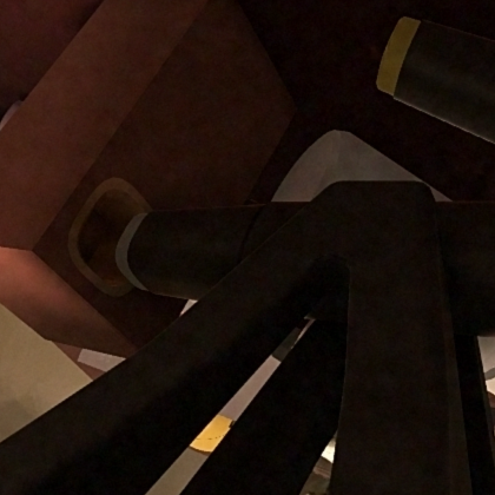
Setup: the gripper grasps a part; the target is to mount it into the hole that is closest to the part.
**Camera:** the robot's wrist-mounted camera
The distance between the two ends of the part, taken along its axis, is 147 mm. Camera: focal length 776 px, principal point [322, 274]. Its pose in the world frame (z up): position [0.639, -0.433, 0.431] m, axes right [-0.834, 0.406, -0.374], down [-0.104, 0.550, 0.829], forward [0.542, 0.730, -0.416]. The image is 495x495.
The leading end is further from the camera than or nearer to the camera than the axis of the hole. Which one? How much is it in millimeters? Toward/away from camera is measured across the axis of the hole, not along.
Further, 2.6 mm
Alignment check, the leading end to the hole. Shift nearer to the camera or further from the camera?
Nearer
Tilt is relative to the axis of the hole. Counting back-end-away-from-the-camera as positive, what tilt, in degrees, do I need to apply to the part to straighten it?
-3 degrees
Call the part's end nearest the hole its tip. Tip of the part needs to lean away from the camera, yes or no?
Yes
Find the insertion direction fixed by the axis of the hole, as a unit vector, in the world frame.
[1.00, 0.00, 0.00]
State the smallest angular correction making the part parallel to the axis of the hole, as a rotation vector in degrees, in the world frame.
[0, 4, 1]
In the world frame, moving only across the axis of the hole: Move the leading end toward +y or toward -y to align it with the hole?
-y
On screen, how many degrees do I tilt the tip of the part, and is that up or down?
3°, up
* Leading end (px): [140, 251]
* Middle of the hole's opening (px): [117, 237]
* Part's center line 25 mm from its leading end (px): [269, 259]
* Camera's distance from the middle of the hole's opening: 12.9 cm
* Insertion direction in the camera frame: [-0.83, -0.10, 0.54]
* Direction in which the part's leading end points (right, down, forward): [-0.87, -0.06, 0.50]
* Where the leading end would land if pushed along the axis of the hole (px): [127, 250]
